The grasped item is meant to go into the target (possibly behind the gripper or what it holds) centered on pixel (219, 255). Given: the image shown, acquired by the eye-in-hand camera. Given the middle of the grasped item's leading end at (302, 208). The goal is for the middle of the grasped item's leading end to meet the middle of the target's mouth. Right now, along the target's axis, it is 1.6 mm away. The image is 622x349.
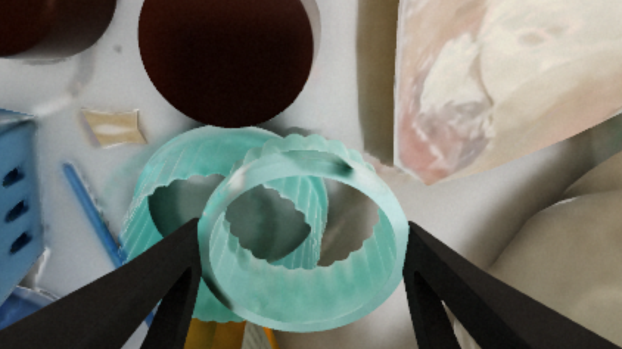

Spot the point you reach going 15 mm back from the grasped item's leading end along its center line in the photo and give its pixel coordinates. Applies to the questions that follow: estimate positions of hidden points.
(302, 236)
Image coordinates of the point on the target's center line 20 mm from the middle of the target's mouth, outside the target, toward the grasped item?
(207, 298)
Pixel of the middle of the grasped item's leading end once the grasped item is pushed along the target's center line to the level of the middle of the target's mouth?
(302, 205)
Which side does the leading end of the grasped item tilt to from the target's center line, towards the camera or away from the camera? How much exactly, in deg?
0.3° away
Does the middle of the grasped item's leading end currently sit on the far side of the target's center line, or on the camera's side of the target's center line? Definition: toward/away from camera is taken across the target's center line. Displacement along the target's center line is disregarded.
camera's side
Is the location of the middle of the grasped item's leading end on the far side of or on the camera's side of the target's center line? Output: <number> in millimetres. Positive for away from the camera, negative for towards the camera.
-29.7
